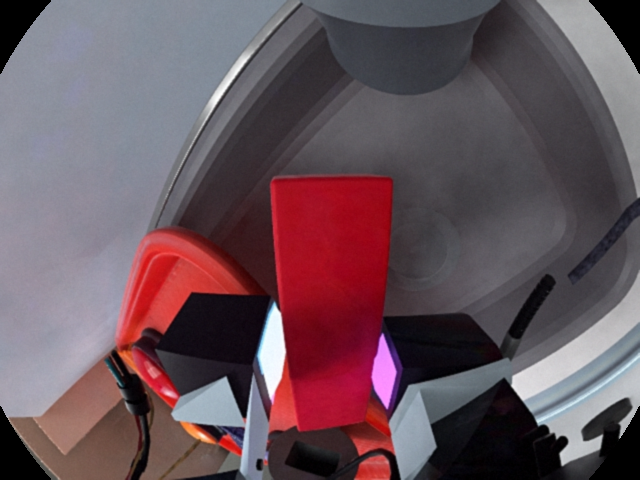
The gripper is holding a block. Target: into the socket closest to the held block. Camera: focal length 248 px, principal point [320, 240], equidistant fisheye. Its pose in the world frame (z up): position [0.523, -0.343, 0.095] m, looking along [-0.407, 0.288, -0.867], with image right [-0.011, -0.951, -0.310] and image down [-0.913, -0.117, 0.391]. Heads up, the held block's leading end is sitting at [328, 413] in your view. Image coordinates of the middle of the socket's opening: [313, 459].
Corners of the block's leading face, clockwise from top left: [294, 402], [355, 394], [365, 421], [298, 432]
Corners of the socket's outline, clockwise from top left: [295, 440], [341, 453], [332, 479], [283, 464]
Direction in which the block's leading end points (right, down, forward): [0.02, 0.95, 0.30]
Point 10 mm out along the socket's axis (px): [312, 455]
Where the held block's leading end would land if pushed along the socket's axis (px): [327, 453]

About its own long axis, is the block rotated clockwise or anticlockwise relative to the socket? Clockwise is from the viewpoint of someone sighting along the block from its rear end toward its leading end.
Anticlockwise

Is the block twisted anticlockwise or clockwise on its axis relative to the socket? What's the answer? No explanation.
Anticlockwise

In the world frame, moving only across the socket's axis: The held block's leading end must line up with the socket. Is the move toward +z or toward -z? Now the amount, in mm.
+z, 6.4 mm

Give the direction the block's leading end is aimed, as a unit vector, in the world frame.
[-0.99, -0.04, 0.10]

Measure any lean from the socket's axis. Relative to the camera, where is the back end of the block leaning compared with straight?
Away from the camera

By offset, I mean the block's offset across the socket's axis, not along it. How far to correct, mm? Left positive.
7.9 mm

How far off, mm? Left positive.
-7.9 mm

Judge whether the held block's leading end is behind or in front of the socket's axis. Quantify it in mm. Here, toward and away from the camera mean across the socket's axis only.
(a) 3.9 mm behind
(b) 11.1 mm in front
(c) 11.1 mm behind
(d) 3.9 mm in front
a

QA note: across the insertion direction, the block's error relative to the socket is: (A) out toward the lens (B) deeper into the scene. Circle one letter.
B

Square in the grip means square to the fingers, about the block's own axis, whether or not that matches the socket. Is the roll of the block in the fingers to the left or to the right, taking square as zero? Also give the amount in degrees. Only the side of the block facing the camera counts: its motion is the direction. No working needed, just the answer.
Right, 9 deg

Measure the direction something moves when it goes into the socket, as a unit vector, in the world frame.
[-1.00, 0.00, 0.00]

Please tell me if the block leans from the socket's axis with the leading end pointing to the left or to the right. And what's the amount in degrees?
0 deg

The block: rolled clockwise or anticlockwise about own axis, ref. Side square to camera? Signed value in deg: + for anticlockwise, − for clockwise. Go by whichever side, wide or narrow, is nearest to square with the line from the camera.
11

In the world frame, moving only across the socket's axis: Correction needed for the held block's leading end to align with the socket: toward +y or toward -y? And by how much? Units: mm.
+y, 6.1 mm
